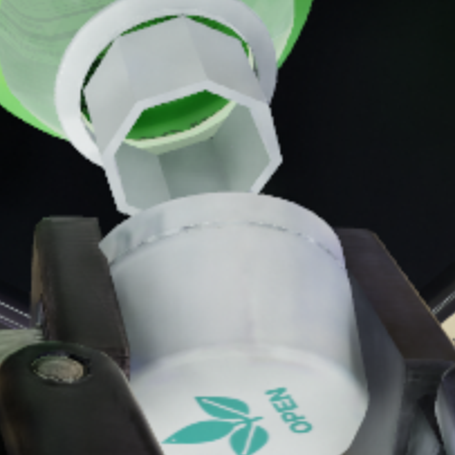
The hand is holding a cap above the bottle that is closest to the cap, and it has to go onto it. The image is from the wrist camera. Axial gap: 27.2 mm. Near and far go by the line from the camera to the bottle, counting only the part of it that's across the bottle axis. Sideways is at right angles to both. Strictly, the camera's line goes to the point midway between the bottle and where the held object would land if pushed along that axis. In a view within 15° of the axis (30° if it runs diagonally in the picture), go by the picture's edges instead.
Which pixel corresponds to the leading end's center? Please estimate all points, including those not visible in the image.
(211, 272)

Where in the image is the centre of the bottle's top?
(191, 159)

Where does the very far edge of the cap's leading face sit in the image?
(238, 340)

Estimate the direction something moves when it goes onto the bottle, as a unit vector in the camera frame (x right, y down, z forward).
[-0.04, -0.61, 0.79]

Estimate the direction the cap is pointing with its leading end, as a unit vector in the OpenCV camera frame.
[0.03, -0.78, 0.62]

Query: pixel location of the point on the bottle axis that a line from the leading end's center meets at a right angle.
(236, 289)

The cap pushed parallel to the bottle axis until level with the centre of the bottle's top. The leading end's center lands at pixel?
(169, 143)

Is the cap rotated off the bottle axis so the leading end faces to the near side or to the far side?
Near side

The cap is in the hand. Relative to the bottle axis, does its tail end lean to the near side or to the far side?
Far side

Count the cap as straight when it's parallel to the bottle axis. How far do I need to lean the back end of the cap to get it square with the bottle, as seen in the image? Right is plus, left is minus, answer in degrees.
9°

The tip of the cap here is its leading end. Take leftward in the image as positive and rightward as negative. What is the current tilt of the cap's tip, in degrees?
-9°

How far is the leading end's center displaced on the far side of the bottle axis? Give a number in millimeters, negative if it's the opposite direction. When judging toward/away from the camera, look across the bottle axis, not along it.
-4

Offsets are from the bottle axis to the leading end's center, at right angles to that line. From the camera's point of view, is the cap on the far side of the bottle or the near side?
The near side
